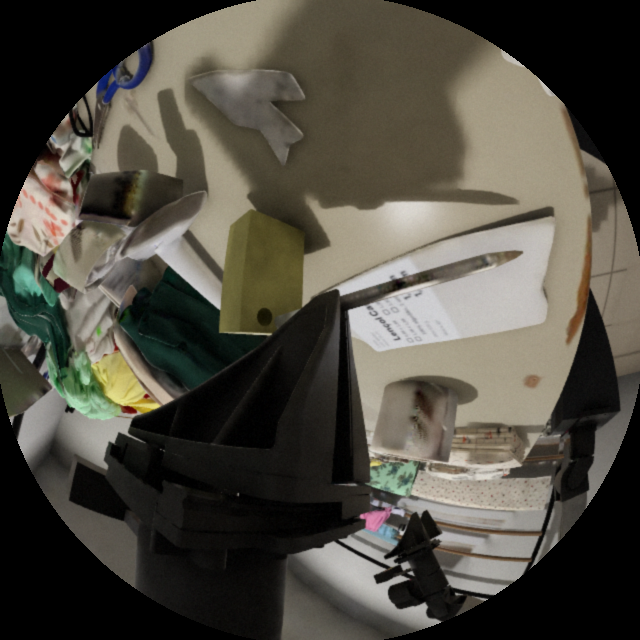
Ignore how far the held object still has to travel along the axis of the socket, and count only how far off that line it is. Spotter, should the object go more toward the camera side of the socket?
Yes
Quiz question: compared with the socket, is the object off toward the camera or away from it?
Away from it
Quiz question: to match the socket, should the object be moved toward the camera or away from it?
Toward it
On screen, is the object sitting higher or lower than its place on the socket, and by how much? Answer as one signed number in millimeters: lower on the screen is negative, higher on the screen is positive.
-3.9 mm
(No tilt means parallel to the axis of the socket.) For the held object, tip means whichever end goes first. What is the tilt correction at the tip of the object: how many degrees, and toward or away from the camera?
18° away from the camera
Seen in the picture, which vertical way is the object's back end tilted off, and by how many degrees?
Up, 10°
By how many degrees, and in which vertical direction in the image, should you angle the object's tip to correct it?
10° up
